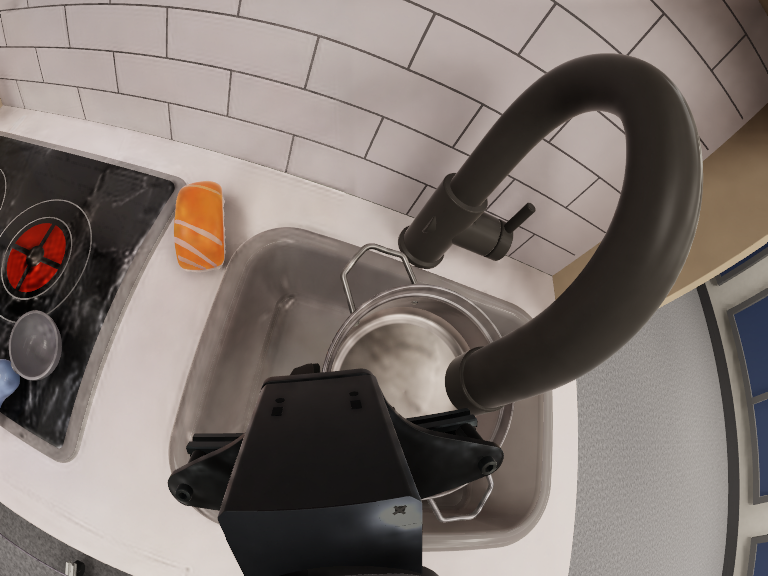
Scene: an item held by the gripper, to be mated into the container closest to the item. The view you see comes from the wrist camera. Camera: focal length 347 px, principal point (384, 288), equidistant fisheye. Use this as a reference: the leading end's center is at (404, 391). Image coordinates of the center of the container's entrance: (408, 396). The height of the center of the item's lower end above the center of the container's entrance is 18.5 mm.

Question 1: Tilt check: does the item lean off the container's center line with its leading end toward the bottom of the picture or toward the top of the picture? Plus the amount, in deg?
up, 11°
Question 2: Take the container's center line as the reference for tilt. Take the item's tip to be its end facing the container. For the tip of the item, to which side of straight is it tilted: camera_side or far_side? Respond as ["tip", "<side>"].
["tip", "far_side"]
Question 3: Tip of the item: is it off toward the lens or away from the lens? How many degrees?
Away from the lens, 4°
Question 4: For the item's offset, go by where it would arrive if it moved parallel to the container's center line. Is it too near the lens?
Yes
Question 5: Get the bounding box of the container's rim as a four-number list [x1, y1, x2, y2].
[175, 226, 542, 529]
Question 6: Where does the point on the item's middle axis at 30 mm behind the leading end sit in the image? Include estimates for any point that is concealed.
(431, 392)
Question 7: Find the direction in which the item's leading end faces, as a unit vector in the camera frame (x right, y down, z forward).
[-0.35, 0.25, 0.90]
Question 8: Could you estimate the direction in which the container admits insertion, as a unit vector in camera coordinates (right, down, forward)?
[-0.36, 0.44, 0.83]
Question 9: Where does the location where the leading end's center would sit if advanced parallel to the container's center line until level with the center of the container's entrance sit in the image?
(390, 397)
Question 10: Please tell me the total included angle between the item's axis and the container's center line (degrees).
12°
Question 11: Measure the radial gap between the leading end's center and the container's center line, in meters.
0.011 m
